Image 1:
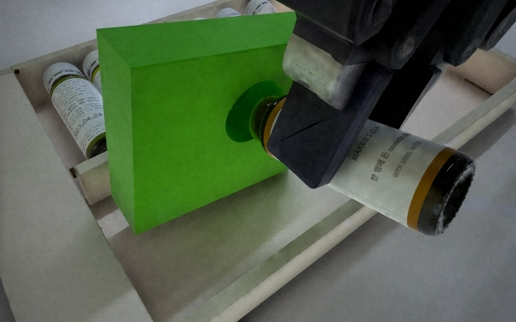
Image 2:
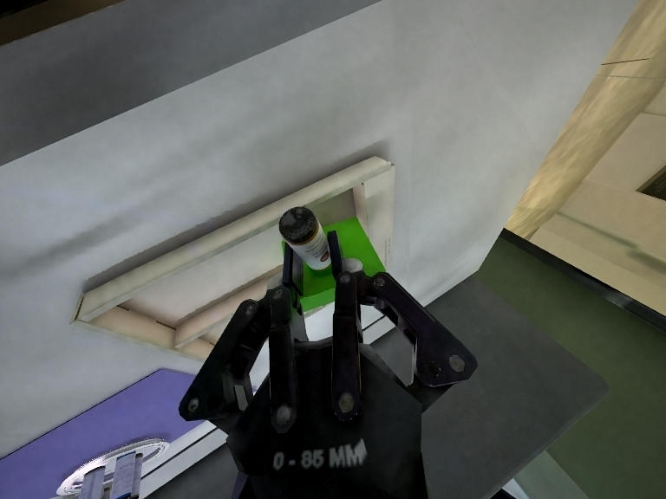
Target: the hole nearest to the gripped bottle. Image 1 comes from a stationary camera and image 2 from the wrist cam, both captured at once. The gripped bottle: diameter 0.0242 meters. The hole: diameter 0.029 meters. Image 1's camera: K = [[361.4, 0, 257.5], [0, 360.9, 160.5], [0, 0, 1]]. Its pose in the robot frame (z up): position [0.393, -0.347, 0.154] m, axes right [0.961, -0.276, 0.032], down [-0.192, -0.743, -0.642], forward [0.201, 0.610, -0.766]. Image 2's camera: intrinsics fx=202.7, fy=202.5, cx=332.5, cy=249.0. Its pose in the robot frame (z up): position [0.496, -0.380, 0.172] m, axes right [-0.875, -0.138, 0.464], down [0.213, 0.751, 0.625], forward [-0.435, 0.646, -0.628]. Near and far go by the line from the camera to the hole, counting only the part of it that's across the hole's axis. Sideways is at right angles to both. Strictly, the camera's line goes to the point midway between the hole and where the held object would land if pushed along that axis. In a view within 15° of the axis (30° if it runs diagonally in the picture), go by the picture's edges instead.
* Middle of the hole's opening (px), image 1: (255,112)
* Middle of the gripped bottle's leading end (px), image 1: (266,118)
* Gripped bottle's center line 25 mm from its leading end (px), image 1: (318,140)
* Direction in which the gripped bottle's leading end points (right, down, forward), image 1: [-0.69, -0.38, 0.62]
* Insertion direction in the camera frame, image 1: [-0.61, -0.62, 0.49]
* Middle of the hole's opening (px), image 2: (322,263)
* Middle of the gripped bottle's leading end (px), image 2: (322,261)
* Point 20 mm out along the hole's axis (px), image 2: (316,250)
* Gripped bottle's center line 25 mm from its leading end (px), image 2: (315,250)
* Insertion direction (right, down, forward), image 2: [0.19, 0.62, 0.76]
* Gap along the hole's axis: 7.4 mm
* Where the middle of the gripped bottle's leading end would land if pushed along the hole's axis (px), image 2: (324,265)
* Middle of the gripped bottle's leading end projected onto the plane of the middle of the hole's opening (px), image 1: (254,107)
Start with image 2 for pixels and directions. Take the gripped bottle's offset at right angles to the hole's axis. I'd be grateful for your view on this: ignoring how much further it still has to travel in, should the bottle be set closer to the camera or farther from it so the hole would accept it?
farther
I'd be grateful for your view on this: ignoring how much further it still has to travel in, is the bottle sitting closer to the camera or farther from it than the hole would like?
closer
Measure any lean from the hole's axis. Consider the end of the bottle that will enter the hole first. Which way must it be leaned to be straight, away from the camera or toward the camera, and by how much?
Toward the camera, 16°
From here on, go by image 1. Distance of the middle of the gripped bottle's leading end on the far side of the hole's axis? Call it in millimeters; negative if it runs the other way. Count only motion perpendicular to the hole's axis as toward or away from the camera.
-2.8
